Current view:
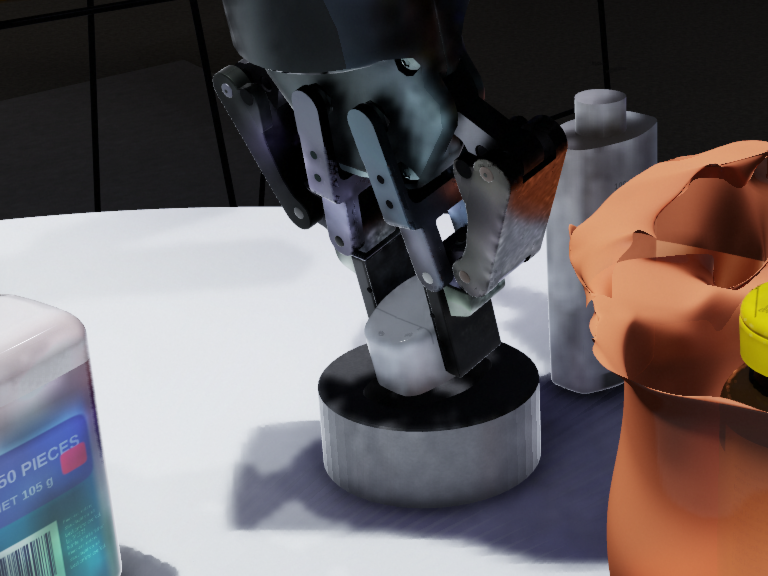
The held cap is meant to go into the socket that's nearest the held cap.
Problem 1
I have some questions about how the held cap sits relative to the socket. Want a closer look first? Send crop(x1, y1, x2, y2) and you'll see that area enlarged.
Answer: crop(290, 260, 520, 490)
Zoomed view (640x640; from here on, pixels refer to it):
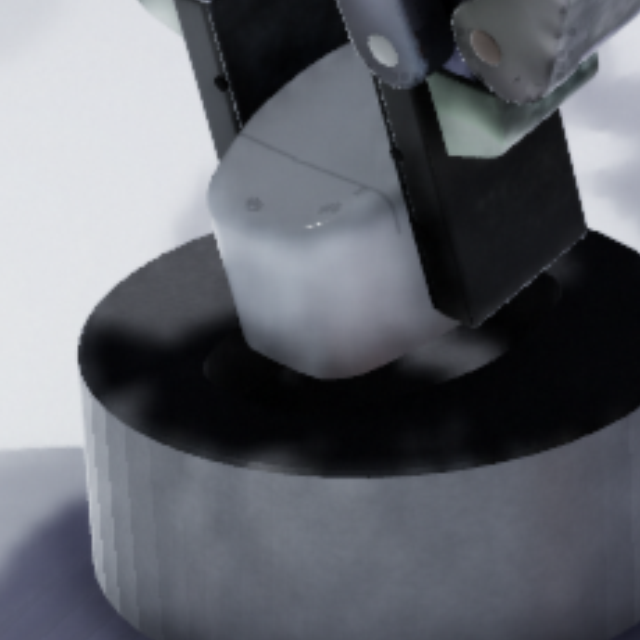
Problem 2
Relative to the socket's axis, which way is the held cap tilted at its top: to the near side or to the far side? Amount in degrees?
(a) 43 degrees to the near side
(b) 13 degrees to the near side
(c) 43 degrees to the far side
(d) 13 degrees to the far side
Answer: b
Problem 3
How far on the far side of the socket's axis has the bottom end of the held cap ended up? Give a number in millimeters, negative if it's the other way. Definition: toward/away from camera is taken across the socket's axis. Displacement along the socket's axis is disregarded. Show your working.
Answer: Bottom at (408, 256), socket at (384, 328)
Gap along the axis ≈ 9.3 mm
Pushed straight in, it lands at (412, 324)
Its miss has a component of 2.5 px to the far side
Scale that way ≈ 3.58 px/mm
Offset = 2.5 / 3.58 = 0.7 mm
Final answer: 0.7
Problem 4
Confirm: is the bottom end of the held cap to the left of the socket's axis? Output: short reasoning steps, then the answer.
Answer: Bottom at (408, 256), socket at (384, 328)
Gap along the axis ≈ 9.3 mm
Pushed straight in, it lands at (412, 324)
Its miss has a component of 27.9 px right
Scale that way ≈ 8.07 px/mm
Offset = 27.9 / 8.07 = 3.5 mm
Final answer: No
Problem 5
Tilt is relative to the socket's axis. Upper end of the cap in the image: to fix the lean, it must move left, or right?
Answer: right
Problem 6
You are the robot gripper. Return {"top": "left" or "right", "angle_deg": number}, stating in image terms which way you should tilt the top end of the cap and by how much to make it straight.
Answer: {"top": "right", "angle_deg": 9}
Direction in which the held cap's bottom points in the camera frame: [0.21, 0.78, 0.58]
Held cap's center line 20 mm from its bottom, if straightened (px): (401, 108)
